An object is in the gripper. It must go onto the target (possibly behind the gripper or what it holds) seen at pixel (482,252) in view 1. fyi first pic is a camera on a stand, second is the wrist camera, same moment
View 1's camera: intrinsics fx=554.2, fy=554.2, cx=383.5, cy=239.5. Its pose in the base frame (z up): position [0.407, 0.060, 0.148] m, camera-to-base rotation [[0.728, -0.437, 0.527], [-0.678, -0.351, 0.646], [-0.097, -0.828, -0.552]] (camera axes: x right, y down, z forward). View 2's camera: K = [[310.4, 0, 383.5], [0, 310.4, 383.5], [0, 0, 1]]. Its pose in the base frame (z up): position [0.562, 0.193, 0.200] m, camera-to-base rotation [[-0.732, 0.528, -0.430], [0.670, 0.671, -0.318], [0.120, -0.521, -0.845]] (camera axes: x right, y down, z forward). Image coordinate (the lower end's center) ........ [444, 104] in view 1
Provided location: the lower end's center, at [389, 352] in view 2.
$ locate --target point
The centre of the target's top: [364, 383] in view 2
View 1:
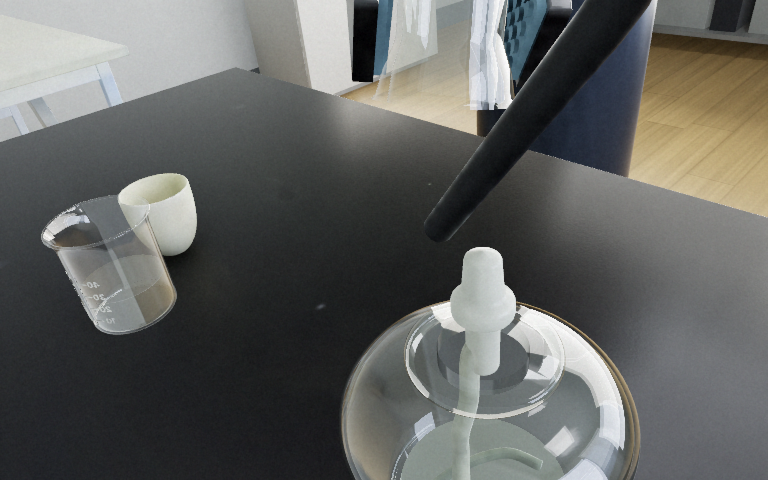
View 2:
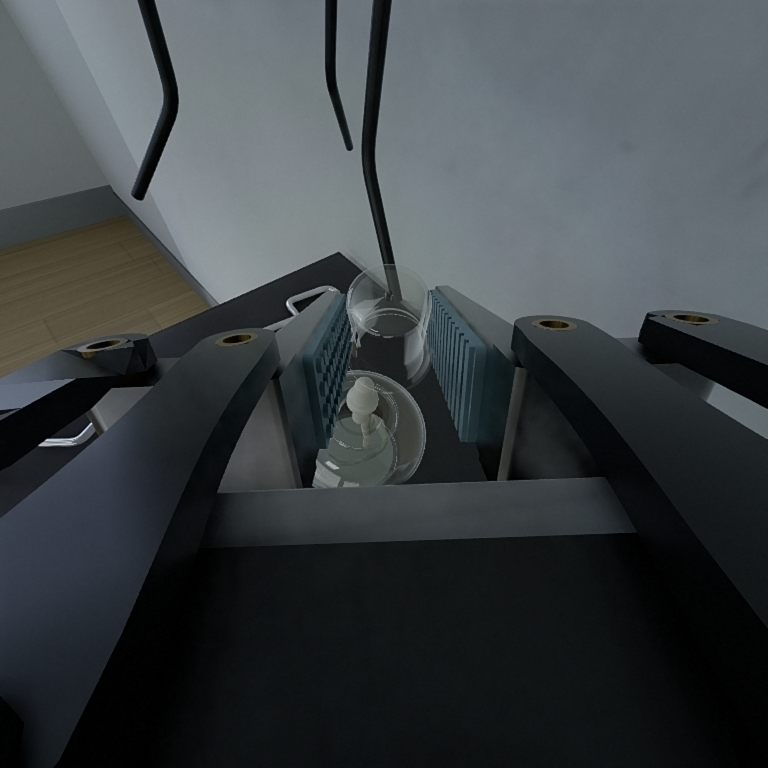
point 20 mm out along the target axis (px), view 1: [482, 185]
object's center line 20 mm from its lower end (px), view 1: [451, 13]
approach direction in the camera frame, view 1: [0.10, 0.83, 0.55]
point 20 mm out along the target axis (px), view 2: [367, 360]
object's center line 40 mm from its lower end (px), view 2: [388, 298]
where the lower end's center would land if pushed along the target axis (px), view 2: [379, 398]
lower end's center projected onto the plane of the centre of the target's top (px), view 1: [449, 237]
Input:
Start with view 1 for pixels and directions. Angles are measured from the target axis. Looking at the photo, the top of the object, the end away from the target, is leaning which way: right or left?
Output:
right
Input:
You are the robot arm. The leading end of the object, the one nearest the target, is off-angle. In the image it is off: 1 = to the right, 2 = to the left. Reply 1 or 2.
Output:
2
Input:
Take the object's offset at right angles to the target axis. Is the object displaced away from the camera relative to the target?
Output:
Yes
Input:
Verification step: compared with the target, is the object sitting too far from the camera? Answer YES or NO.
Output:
YES
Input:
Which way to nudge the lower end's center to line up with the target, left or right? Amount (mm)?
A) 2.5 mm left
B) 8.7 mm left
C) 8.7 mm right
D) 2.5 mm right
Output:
C
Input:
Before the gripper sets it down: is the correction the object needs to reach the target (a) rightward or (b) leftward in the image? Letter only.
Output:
a
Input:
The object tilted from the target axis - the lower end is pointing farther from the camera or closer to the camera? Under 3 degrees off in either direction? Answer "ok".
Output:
closer
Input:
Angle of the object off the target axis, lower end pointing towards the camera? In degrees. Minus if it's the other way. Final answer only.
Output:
16.4
